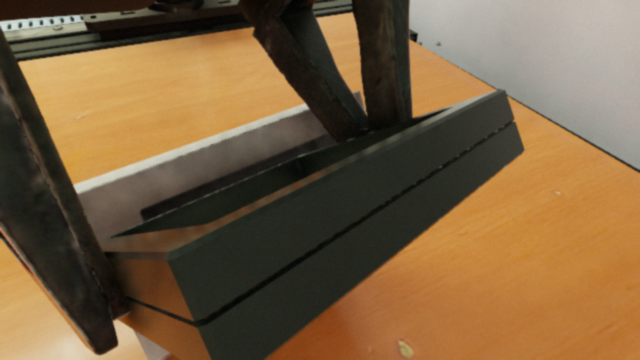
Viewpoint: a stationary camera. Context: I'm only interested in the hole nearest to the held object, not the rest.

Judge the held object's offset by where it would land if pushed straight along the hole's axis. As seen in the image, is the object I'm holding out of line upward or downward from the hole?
downward

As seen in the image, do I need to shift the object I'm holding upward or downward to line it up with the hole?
upward

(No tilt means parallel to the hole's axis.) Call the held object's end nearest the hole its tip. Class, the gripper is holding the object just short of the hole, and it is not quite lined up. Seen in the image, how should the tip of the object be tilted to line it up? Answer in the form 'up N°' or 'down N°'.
up 13.0°

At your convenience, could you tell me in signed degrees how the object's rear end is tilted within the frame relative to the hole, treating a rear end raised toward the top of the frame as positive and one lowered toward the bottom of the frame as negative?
+13.0°

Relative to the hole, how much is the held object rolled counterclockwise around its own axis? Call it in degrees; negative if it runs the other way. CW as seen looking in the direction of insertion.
-1.2

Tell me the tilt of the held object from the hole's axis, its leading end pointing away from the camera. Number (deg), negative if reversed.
-3.4

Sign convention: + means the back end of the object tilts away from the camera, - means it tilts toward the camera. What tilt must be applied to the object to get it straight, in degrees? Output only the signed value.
-3.4

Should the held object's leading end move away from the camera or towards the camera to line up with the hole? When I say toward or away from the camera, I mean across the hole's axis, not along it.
Away

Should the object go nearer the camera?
No
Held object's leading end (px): (217, 216)
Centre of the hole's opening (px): (261, 185)
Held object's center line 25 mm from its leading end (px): (261, 209)
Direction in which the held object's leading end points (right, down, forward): [-0.61, 0.14, 0.78]
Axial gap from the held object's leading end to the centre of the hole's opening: 9.4 mm
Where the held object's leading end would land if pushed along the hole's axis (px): (208, 212)
